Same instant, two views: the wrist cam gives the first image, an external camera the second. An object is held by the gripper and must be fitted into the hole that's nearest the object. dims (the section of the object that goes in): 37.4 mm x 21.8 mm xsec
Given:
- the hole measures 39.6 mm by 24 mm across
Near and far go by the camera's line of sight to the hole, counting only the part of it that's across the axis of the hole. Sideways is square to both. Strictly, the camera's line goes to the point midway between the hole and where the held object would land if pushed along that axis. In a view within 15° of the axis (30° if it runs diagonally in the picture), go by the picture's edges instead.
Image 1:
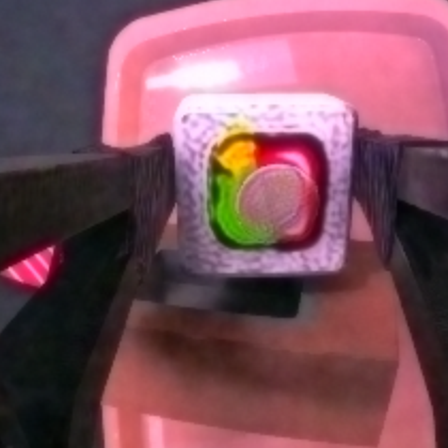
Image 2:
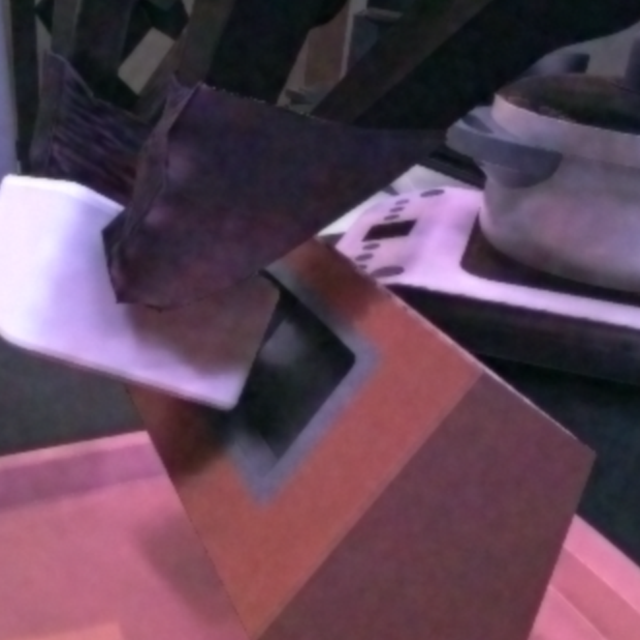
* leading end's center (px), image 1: [260, 260]
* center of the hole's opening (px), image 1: [220, 280]
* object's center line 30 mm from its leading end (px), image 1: [263, 134]
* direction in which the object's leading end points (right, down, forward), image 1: [0.01, 0.96, 0.27]
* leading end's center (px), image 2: [213, 332]
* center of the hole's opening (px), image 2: [262, 364]
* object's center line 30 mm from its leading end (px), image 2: [53, 269]
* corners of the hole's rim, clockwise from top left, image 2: [263, 264], [359, 358], [261, 482], [188, 369]
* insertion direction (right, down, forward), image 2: [0.75, 0.36, 0.56]
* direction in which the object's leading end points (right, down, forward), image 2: [0.82, 0.24, 0.53]
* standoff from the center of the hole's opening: 6.0 mm
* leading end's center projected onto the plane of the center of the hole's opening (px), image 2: [239, 347]
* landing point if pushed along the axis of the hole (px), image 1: [260, 281]
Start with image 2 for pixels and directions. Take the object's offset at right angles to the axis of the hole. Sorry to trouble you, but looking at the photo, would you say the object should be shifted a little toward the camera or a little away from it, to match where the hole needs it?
toward
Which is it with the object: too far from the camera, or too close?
Too far from the camera, 9.6 mm.
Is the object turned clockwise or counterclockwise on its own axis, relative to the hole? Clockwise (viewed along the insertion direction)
counterclockwise
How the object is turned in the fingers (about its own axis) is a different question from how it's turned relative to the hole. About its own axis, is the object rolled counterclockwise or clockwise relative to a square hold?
counterclockwise
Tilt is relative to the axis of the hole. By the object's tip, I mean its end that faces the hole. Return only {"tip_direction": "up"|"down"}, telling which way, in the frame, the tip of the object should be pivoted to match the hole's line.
{"tip_direction": "down"}
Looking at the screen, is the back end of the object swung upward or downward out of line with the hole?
downward
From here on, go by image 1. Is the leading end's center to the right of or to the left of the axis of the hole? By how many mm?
right, 9.6 mm
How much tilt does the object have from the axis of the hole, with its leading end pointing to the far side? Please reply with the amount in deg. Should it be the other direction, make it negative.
-8
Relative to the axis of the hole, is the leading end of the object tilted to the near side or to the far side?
near side
